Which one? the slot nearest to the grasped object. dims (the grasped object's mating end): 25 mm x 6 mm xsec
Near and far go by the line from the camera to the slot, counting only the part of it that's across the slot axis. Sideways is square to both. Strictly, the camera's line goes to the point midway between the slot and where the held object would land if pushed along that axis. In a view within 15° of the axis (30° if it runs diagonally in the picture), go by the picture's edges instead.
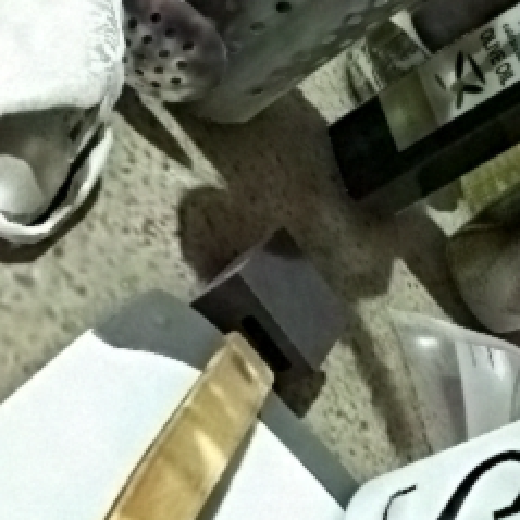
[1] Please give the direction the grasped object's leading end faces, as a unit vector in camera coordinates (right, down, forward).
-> [0.07, -0.36, 0.93]
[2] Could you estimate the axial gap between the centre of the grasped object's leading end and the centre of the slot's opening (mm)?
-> 13 mm
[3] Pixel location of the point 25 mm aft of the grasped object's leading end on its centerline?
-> (235, 382)
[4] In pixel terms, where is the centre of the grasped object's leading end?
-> (251, 355)
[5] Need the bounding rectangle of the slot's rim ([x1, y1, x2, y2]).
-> [238, 313, 293, 373]
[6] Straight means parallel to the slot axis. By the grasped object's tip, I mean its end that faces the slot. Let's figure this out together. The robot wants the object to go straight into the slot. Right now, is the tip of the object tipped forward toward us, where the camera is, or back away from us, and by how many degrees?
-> Back away from us, 15 degrees.
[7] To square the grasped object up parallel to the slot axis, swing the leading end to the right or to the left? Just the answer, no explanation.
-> right
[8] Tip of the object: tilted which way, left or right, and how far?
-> 3° to the left
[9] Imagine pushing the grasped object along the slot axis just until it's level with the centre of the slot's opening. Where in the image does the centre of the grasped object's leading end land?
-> (264, 338)
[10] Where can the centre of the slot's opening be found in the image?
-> (265, 343)
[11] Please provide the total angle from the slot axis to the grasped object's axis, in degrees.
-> 15°
